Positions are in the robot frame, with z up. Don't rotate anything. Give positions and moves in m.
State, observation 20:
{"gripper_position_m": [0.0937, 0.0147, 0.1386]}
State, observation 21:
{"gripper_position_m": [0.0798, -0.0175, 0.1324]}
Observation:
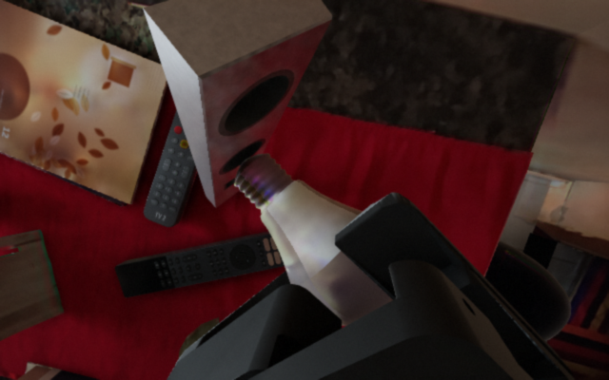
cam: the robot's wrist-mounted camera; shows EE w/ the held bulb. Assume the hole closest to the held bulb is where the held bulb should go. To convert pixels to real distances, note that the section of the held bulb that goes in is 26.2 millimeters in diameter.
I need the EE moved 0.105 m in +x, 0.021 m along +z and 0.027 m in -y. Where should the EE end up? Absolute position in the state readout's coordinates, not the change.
[0.1848, -0.0445, 0.1534]
